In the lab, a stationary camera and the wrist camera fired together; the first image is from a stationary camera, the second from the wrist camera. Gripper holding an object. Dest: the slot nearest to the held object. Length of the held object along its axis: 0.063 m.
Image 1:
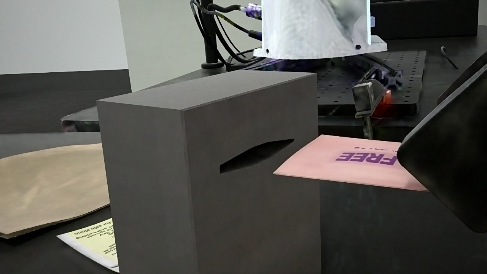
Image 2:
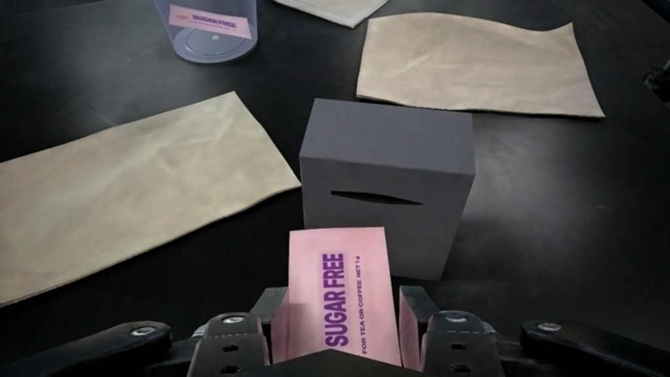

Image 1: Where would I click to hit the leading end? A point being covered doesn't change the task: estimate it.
(299, 151)

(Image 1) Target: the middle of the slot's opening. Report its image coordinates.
(260, 153)

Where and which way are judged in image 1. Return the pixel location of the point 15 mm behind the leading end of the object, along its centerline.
(356, 158)

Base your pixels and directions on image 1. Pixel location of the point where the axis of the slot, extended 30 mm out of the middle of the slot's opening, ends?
(348, 168)

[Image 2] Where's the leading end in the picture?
(336, 228)

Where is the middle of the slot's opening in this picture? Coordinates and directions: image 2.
(376, 198)

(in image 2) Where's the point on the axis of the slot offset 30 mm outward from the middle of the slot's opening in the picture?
(369, 260)

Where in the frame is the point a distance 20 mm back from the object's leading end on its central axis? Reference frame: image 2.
(339, 276)

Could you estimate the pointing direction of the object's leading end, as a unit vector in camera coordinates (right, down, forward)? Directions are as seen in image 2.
[-0.04, -0.78, 0.63]

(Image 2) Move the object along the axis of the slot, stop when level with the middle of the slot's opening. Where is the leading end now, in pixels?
(345, 182)

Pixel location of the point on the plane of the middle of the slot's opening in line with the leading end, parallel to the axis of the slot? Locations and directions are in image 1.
(231, 140)

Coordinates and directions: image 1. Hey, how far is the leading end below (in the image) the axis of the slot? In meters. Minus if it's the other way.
-0.0024

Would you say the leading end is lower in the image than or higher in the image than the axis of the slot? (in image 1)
Higher

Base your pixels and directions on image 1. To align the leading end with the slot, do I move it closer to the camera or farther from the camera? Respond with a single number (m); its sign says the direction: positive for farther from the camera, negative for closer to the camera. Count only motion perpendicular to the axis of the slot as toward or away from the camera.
+0.0149

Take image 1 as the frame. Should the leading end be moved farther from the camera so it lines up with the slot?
Yes

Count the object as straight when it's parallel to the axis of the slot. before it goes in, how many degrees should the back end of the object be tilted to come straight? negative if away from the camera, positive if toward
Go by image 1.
+11°

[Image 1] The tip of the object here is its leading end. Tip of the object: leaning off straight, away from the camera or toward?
Toward

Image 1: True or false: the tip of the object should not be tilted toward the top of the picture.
False

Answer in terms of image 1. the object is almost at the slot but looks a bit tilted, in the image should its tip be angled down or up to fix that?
its tip should be angled up.

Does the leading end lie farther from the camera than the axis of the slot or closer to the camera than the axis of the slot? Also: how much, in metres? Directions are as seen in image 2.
0.0067 m closer

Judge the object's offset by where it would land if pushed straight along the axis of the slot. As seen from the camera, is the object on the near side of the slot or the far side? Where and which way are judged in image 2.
near
